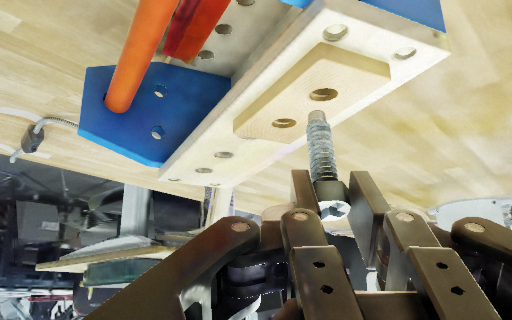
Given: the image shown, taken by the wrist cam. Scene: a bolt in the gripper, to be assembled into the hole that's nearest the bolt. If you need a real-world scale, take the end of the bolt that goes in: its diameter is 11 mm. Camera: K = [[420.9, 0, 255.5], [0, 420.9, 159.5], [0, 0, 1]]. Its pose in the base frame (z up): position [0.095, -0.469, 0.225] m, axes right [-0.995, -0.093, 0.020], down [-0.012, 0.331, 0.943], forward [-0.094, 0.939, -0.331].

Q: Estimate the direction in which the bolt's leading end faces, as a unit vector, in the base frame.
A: [-0.03, 0.25, -0.97]

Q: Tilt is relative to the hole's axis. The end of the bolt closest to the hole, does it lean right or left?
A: It leans left.

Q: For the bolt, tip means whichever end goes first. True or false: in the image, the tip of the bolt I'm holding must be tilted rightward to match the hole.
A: True

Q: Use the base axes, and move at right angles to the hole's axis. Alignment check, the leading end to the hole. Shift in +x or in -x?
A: -x

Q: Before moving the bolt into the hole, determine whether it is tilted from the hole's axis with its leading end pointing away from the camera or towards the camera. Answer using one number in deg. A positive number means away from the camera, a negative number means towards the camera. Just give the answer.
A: 14.6
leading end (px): (316, 114)
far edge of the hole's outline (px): (324, 101)
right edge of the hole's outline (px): (338, 93)
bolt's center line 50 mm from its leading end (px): (328, 209)
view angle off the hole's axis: 62.5 deg
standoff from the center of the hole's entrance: 10 mm
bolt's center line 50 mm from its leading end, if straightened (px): (324, 219)
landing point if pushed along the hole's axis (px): (314, 95)
